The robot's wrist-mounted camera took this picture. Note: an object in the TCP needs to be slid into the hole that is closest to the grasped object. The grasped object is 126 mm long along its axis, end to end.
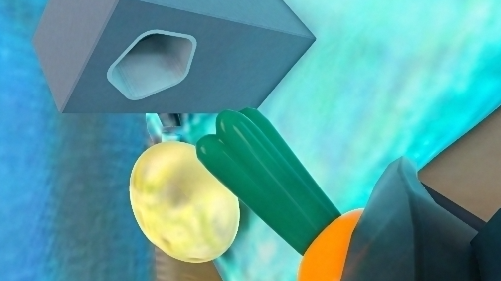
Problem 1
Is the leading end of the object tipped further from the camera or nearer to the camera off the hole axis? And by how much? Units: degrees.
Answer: Further, 2 deg

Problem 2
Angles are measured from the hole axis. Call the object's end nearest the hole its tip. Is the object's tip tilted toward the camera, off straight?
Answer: No.

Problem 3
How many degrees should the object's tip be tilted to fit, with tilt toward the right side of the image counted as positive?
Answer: 12°

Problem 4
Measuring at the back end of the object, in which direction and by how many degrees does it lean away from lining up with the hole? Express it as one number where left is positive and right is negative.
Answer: -12°
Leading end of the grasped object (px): [220, 129]
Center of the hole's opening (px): [154, 65]
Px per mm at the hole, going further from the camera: 2.6
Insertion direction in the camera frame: [-0.48, -0.73, 0.49]
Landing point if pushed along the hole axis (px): [175, 56]
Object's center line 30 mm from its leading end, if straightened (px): [296, 251]
